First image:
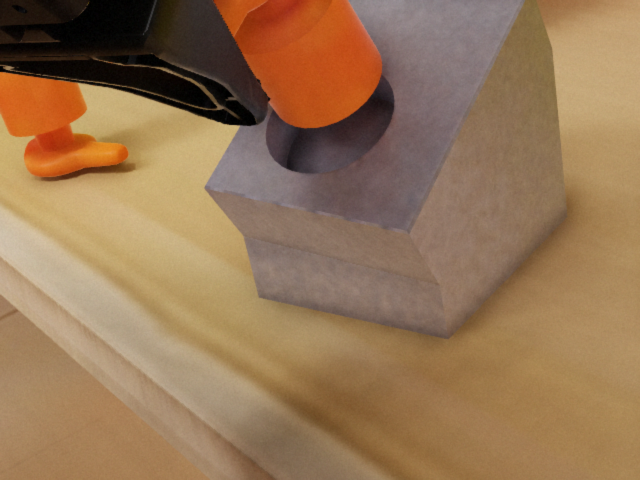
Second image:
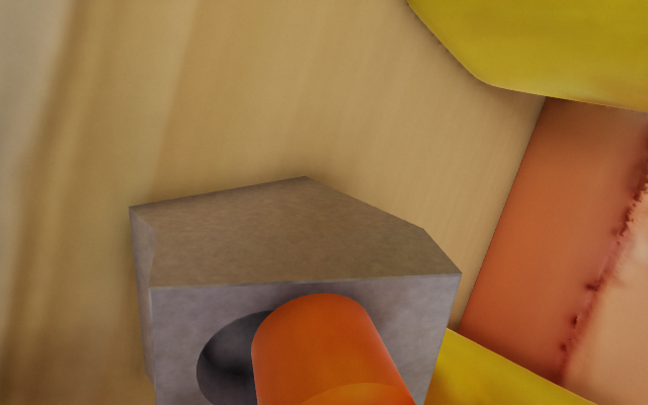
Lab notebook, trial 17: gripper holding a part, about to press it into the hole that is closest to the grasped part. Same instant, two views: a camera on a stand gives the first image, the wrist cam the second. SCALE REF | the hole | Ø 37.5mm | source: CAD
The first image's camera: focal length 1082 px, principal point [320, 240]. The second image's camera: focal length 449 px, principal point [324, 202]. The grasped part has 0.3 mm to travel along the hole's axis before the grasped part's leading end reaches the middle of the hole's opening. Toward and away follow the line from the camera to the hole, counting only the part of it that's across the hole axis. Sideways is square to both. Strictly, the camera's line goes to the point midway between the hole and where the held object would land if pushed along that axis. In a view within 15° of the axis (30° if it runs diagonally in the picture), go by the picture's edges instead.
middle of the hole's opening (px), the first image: [328, 117]
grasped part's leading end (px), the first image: [325, 80]
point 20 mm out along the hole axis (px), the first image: [299, 69]
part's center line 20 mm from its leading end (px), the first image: [297, 32]
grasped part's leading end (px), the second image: [313, 343]
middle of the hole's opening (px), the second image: [267, 366]
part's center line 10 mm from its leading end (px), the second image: [322, 372]
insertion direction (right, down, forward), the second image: [-0.23, -0.44, 0.87]
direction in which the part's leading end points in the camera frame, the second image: [-0.23, -0.44, 0.87]
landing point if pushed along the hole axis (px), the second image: [313, 342]
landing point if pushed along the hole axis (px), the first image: [326, 81]

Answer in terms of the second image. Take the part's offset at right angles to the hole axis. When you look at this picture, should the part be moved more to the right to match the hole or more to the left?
left

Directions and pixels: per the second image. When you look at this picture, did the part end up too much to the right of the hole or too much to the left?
right

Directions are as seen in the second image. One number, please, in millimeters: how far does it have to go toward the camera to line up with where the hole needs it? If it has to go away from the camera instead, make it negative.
-3.9 mm

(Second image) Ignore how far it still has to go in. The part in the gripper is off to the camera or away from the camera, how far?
To the camera, 3.9 mm.
